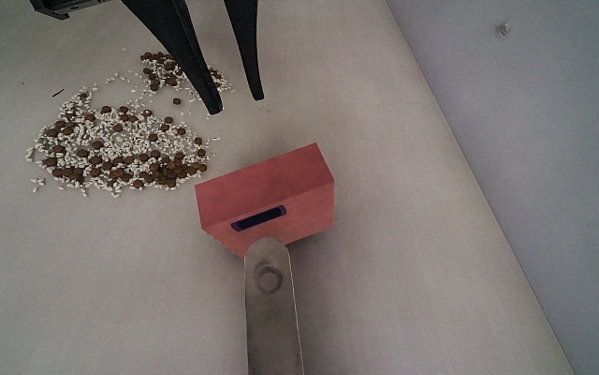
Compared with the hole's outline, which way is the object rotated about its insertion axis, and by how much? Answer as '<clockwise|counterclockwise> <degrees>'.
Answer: clockwise 11
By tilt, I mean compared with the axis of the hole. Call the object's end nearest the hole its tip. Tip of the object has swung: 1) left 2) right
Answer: 2
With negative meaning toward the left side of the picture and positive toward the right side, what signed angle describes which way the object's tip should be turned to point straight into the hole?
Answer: -11°
